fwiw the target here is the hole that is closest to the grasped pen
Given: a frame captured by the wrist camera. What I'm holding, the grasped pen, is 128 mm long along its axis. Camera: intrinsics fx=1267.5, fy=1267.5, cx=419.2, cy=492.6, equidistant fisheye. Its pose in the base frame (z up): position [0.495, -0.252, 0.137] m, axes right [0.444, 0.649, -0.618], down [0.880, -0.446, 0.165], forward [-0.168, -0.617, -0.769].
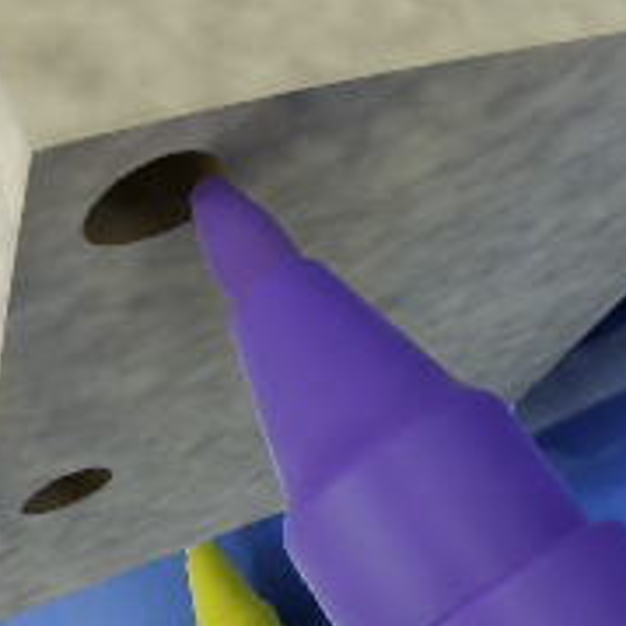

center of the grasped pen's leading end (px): [201, 180]
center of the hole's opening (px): [157, 200]
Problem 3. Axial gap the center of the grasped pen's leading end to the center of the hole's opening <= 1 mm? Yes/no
yes
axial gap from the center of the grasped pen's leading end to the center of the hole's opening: 0 mm
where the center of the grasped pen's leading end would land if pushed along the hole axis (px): [200, 177]
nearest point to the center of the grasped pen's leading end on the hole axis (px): [158, 203]
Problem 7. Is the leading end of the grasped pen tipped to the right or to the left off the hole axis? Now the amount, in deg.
6.8 deg left
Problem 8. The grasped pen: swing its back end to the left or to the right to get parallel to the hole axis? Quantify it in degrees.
6.8 deg left
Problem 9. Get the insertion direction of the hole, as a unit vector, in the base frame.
[-1.00, 0.00, 0.00]
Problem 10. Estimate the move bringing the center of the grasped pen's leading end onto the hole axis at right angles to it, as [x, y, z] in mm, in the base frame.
[0.0, -2.0, 1.6]
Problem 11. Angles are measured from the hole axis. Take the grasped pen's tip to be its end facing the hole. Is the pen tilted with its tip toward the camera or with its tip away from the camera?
It's tilted 4.8° with its tip away from the camera.
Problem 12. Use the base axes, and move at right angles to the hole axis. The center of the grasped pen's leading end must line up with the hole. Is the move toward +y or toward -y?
-y
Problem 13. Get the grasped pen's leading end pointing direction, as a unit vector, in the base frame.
[-0.99, -0.14, 0.02]
